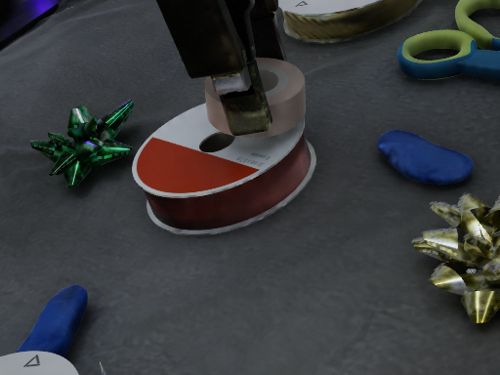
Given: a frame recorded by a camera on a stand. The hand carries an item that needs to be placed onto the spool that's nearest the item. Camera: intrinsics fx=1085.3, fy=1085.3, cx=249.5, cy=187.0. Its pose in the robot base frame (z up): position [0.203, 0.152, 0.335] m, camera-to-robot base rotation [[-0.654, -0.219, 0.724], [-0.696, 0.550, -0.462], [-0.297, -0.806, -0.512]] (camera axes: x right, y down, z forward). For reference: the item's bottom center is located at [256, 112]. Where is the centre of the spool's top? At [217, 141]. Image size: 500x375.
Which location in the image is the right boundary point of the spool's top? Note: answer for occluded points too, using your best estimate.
[302, 110]
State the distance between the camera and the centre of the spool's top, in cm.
59.3 cm
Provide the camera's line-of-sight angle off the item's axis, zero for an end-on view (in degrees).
58.8
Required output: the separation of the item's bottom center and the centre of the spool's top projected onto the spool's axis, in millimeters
9.4
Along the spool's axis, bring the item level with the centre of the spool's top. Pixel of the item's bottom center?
[261, 126]
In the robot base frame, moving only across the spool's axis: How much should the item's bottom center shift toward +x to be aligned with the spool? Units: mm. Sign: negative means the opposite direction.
15.2
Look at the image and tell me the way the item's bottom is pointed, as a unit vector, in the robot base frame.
[0.20, 0.14, -0.97]
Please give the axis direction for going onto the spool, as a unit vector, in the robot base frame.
[0.00, 0.00, -1.00]
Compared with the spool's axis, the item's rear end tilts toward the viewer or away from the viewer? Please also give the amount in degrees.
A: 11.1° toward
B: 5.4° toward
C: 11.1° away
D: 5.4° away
B
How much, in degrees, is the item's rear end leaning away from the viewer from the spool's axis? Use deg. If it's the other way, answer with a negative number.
-5.4
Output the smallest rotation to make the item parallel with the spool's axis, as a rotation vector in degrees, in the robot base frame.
[-8, 12, 0]
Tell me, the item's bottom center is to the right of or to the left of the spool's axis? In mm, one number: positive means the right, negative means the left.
25.5
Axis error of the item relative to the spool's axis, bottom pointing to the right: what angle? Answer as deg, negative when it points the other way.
-13.4
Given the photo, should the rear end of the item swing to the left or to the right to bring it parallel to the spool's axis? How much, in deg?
13.4° left
